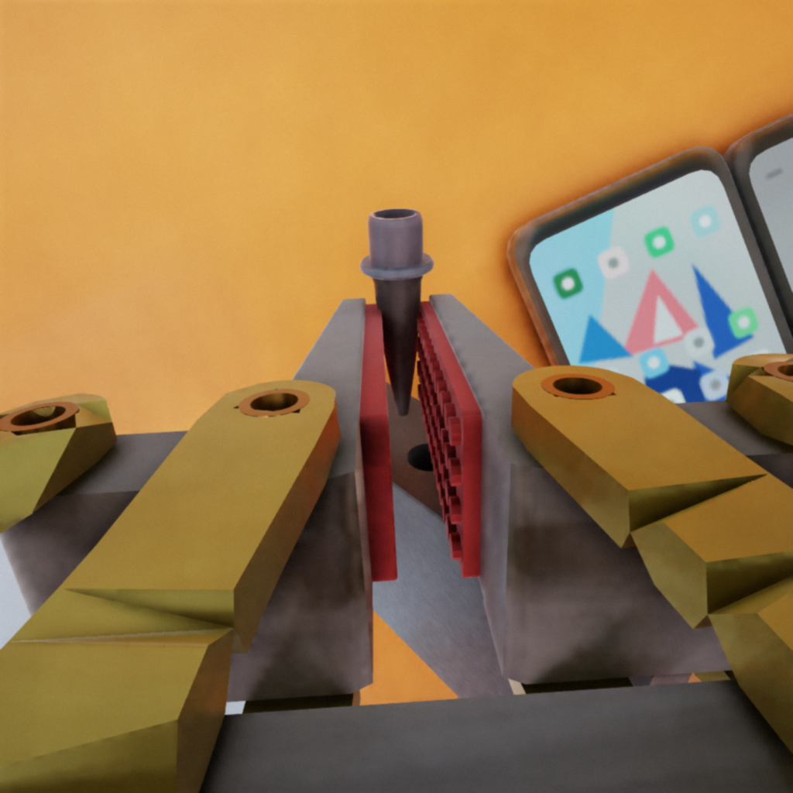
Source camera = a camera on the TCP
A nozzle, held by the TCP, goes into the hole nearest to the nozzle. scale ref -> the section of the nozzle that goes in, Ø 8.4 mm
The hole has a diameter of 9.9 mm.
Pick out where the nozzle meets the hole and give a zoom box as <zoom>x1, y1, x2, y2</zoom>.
<zoom>250, 260, 550, 560</zoom>
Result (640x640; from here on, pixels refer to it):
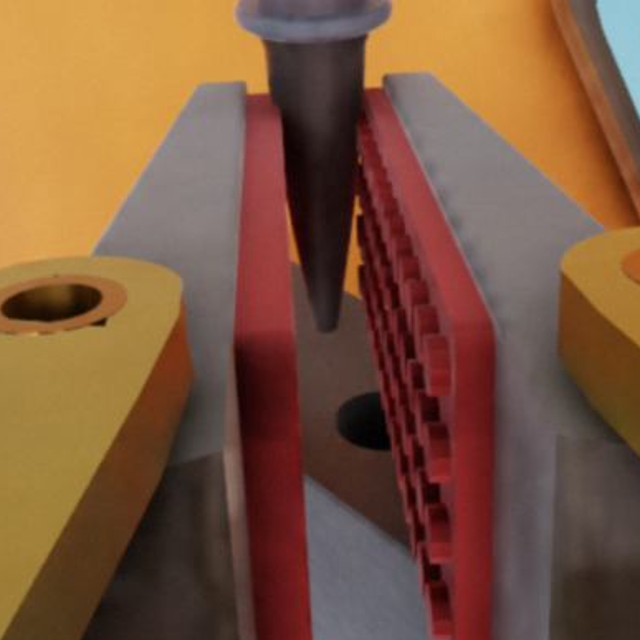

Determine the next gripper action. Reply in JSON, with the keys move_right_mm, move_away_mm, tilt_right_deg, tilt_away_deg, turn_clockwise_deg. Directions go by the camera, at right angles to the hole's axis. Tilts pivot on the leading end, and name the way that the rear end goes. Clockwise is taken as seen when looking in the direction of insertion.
{"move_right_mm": 5.7, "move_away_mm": -3.6, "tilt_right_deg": 1, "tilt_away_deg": 0, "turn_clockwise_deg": 0}

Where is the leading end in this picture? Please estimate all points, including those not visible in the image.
[326, 329]

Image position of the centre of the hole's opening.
[383, 420]

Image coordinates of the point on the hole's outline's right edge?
[432, 419]

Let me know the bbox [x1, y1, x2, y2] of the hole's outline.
[334, 391, 432, 450]

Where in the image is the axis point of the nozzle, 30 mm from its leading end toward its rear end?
[314, 39]

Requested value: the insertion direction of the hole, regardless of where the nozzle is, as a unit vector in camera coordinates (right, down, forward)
[0.03, 0.86, 0.51]

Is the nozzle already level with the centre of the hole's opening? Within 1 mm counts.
No

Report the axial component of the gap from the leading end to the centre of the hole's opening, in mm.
9 mm

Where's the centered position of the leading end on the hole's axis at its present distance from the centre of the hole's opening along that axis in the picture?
[383, 347]

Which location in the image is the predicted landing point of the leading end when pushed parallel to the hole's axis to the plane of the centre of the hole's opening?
[328, 399]

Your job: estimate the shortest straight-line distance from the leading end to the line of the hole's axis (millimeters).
7 mm
